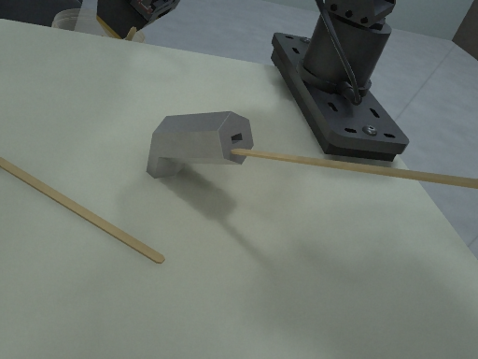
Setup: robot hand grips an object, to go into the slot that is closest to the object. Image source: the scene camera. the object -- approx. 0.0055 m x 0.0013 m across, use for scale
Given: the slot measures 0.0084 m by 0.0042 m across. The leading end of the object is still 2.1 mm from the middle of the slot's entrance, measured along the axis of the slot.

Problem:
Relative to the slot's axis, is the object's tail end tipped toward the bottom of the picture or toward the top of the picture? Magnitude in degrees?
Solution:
5° down

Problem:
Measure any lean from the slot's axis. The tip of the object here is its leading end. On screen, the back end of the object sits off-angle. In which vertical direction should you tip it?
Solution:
Up

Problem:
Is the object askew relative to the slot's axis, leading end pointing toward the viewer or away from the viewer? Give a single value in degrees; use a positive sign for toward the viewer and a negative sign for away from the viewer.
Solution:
-5

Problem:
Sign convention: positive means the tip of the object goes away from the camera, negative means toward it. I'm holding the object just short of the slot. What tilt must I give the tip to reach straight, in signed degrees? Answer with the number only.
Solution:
-5

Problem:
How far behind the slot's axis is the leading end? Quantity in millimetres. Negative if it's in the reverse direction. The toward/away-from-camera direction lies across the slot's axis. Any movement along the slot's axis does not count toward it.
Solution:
-5.3

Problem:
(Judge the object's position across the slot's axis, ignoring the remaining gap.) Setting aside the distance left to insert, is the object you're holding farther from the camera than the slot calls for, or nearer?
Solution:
Nearer

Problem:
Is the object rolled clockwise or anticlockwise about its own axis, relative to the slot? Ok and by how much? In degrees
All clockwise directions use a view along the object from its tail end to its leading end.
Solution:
Unclear from this view: somewhere between 12° clockwise and 22° anticlockwise. I'd look again from closer, or from another side.
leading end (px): [233, 150]
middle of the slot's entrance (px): [236, 138]
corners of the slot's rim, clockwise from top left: [230, 136], [241, 132], [242, 140], [232, 144]
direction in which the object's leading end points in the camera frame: [-0.68, -0.14, 0.72]
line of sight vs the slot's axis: 48°
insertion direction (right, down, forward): [-0.74, -0.05, 0.67]
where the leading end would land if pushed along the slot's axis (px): [230, 150]
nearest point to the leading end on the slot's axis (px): [239, 138]
